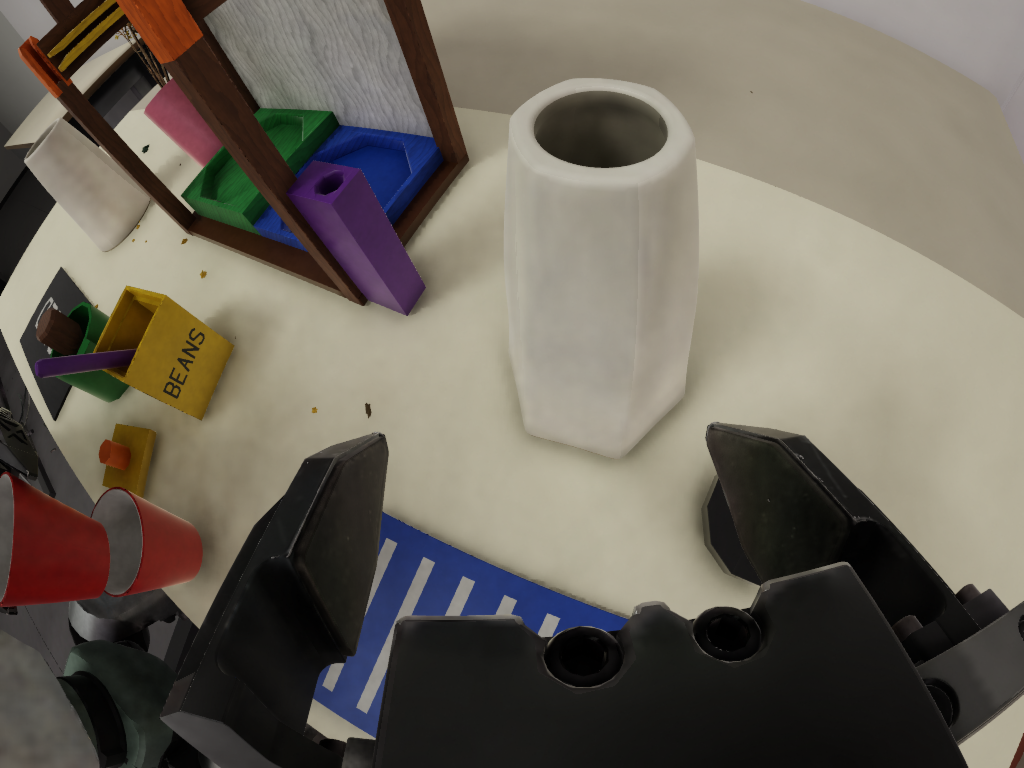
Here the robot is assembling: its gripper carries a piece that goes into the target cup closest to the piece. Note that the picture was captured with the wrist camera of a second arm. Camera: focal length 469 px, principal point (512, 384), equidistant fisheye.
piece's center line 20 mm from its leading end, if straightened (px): (58, 554)
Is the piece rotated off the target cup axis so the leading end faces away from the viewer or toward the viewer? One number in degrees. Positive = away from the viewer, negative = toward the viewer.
-6
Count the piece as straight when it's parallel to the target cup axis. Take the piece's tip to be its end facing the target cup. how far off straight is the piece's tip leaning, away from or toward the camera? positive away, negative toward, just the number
-6°
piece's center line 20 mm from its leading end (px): (57, 552)
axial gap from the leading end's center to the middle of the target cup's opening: 15.7 mm
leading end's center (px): (94, 559)
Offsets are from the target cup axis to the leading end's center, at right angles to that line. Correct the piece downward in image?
No
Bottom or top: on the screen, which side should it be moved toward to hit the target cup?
top
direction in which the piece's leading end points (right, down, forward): [0.25, 0.37, 0.90]
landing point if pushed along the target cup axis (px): (119, 562)
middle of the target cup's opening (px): (113, 541)
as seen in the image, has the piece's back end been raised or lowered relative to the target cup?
it's been raised.
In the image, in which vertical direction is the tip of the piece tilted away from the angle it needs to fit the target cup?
Down
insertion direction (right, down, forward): [0.14, 0.36, 0.92]
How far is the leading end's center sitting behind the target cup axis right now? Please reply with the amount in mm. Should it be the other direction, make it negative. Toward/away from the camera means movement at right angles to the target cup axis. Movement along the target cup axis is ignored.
-6.9
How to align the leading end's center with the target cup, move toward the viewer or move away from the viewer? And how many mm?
6.9 mm away
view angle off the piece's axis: 64°
